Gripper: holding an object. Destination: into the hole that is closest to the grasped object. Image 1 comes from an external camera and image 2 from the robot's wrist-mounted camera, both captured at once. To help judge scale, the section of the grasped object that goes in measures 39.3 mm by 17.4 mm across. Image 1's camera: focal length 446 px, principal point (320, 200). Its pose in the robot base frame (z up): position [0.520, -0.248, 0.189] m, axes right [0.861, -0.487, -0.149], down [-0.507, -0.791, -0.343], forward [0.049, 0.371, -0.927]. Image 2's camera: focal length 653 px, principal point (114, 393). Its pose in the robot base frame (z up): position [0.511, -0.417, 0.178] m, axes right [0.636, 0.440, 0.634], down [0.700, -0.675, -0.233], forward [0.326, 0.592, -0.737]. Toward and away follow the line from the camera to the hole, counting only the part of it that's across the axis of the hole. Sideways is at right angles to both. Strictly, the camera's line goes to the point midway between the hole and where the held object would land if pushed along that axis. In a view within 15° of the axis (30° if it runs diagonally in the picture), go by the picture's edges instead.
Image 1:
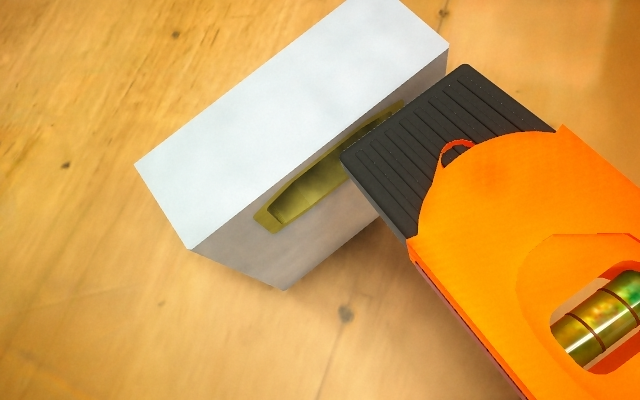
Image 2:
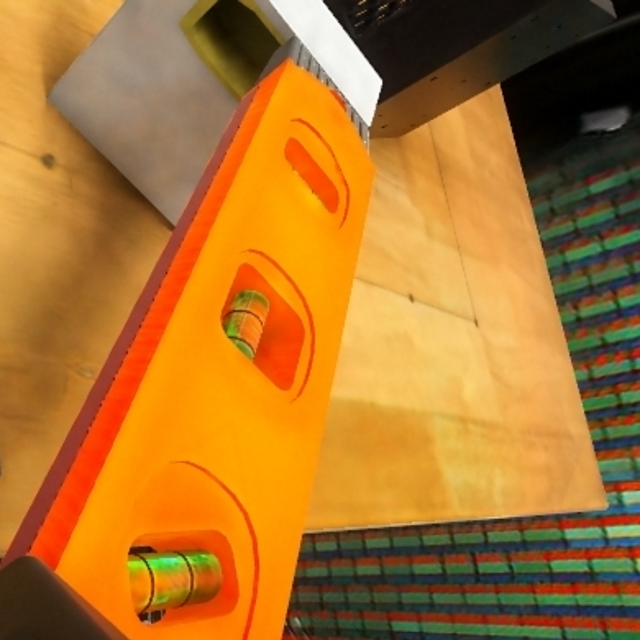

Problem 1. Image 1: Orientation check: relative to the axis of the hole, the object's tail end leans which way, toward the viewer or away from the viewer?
Toward

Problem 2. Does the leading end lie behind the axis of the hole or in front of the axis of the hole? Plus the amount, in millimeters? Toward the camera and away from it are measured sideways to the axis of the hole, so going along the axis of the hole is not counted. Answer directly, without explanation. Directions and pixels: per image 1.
In front, 10 mm

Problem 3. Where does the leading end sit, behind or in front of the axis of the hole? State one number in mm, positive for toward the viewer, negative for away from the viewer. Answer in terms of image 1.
+10

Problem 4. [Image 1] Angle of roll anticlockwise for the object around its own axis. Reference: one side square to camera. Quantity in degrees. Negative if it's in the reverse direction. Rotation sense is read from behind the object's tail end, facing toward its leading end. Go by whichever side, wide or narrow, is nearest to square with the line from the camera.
-18

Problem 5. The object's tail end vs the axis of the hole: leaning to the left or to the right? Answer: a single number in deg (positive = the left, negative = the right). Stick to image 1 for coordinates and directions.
+1

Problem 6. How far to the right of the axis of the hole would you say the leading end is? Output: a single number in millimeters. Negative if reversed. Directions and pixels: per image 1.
+23
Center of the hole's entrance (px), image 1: (333, 170)
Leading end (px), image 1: (401, 115)
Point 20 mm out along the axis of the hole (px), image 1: (378, 222)
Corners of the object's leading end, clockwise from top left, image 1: (335, 154), (465, 59), (463, 80), (342, 168)
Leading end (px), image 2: (322, 91)
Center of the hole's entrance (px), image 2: (252, 62)
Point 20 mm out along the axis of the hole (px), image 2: (236, 93)
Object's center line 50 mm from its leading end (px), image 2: (294, 170)
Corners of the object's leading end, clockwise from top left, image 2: (273, 52), (295, 32), (370, 130), (347, 145)
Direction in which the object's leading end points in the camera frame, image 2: [0.35, -0.71, 0.61]
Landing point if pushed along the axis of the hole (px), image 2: (326, 82)
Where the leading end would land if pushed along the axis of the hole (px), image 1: (386, 100)

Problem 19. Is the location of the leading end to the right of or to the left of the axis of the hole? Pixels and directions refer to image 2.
Right

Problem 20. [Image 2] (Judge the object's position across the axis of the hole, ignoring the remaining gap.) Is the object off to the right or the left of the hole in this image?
The right
